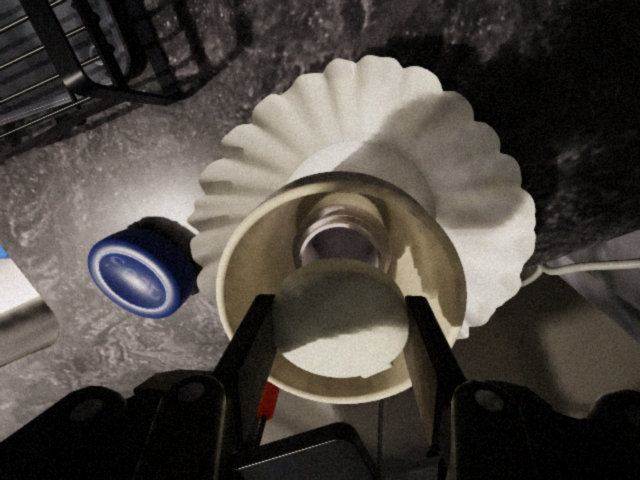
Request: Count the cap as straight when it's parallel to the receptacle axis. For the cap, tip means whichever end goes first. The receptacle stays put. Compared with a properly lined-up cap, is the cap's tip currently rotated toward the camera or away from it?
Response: The tip is rotated 10° toward the camera.
